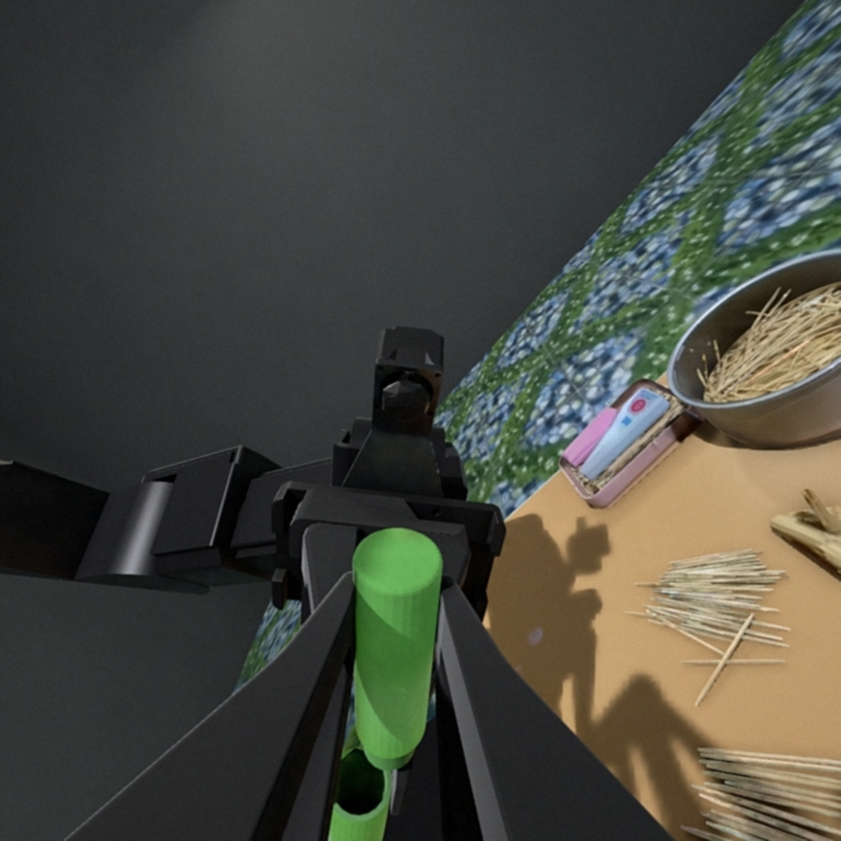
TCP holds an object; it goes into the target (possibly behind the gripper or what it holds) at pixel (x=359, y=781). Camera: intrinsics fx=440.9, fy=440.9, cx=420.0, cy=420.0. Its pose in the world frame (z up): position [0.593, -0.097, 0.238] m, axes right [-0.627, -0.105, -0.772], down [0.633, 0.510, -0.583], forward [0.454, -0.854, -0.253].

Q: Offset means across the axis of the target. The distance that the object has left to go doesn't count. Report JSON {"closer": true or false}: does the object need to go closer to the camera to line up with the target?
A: {"closer": true}
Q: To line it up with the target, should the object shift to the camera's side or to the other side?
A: the camera's side
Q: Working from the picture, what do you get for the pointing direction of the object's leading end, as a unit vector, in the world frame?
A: [0.80, 0.08, -0.59]
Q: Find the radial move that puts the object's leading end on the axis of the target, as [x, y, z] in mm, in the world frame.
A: [3.3, 2.0, 5.8]
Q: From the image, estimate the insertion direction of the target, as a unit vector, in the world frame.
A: [0.84, 0.15, -0.53]
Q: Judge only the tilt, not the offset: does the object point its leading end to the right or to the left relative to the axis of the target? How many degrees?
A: right, 4 degrees
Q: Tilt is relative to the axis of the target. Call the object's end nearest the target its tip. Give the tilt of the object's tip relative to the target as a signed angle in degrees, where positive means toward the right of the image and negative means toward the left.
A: +4°
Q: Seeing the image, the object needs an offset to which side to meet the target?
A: The left
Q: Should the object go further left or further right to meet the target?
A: left
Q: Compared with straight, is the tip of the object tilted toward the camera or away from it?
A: The tip is tilted 4° away from the camera.
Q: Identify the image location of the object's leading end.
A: (389, 740)
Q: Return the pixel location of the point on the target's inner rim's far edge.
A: (365, 751)
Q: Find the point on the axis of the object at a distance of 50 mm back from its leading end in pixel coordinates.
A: (395, 616)
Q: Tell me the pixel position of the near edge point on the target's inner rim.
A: (354, 815)
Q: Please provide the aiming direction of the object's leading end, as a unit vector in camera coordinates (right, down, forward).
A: [-0.06, 0.89, 0.45]
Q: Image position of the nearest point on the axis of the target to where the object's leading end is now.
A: (365, 744)
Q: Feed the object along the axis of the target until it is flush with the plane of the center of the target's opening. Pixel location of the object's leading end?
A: (383, 777)
